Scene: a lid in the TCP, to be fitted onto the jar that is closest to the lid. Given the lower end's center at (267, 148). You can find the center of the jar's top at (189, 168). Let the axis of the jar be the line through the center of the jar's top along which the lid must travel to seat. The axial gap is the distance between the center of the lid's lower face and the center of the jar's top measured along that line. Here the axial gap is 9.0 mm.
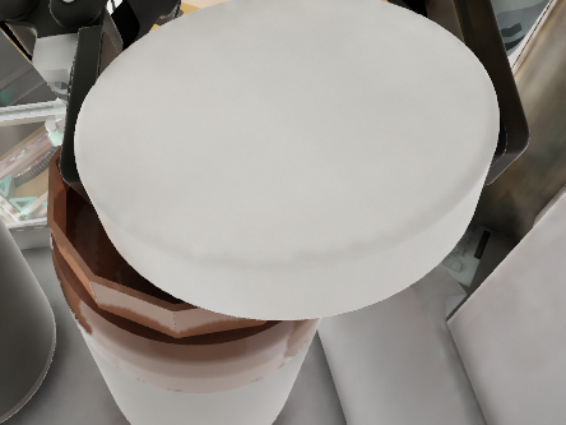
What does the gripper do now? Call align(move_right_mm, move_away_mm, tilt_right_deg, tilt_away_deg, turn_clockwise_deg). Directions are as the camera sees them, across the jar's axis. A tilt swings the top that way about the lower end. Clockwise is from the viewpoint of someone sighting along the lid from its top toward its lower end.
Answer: align(-16.5, 1.1, 9, -2, 0)
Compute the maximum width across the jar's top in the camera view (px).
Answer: 296
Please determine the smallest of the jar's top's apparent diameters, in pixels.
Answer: 232
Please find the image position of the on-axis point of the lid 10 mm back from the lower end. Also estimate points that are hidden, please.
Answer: (264, 112)
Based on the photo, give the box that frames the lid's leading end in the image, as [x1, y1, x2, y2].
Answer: [97, 46, 478, 320]
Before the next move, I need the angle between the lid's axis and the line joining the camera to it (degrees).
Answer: 44
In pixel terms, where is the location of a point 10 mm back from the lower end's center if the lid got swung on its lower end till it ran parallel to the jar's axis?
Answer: (272, 113)
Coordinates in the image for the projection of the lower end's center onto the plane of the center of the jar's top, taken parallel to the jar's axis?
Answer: (263, 176)
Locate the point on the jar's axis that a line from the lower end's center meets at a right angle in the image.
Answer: (188, 141)
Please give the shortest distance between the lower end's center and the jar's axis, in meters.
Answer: 0.0165
